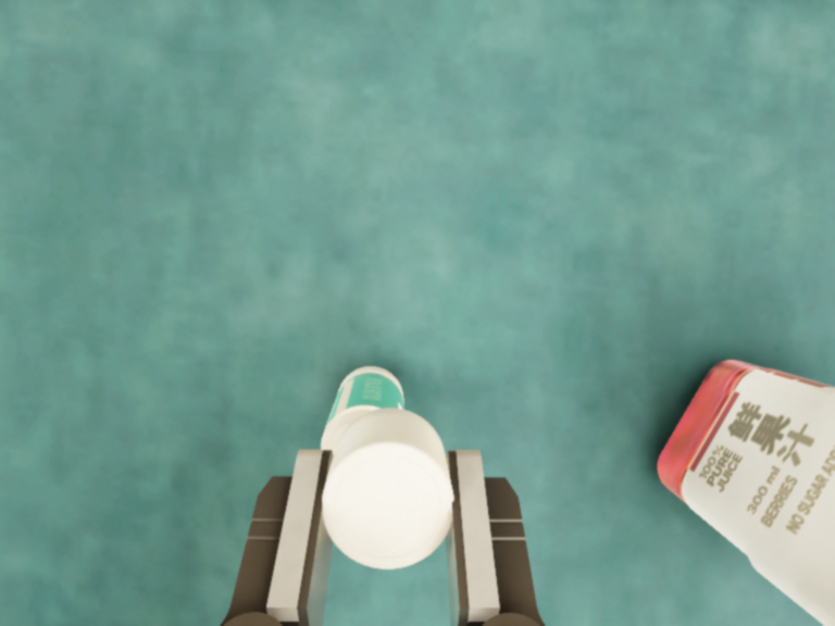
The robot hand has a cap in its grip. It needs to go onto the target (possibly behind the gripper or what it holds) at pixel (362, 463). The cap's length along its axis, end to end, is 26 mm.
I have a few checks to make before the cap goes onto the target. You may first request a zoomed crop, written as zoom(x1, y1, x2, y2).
zoom(280, 340, 540, 600)
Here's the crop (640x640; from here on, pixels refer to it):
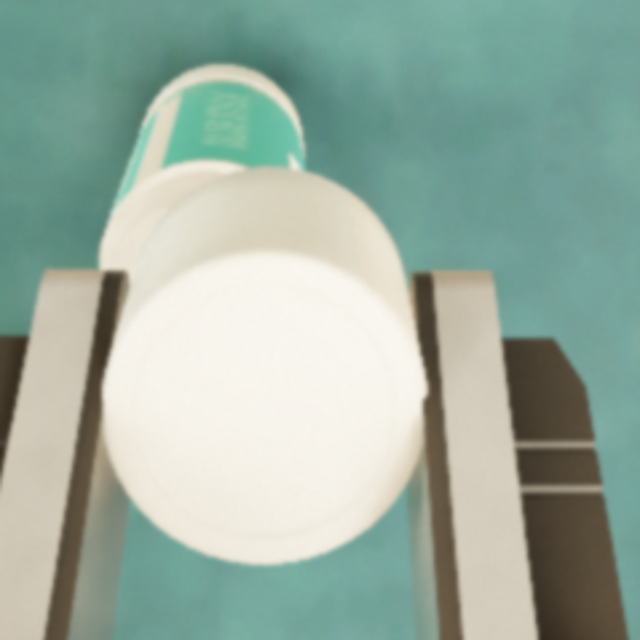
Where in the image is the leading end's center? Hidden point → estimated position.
(269,300)
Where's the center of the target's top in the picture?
(201,303)
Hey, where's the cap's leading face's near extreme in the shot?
(280,166)
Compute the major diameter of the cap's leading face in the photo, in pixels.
275
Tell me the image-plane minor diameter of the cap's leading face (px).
264
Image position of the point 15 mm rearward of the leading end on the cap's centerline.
(266,360)
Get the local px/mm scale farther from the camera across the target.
9.3
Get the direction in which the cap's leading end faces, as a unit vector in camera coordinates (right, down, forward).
[-0.03, -0.12, 0.99]
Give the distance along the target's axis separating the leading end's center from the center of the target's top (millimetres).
23.5
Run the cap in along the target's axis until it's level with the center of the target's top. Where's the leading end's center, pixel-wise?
(270,235)
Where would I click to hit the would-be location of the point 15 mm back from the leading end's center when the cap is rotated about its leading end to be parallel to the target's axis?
(268,353)
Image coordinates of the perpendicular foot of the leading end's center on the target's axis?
(190,378)
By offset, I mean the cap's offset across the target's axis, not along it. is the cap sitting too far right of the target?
yes
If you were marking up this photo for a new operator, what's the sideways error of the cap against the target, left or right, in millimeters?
Right, 6.6 mm
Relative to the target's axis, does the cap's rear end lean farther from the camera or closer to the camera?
Farther
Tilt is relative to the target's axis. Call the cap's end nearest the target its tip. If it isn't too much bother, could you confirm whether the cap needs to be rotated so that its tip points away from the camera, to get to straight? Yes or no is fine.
Yes
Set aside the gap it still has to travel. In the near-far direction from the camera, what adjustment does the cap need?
Move it farther from the camera.
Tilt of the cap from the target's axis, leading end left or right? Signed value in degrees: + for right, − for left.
0
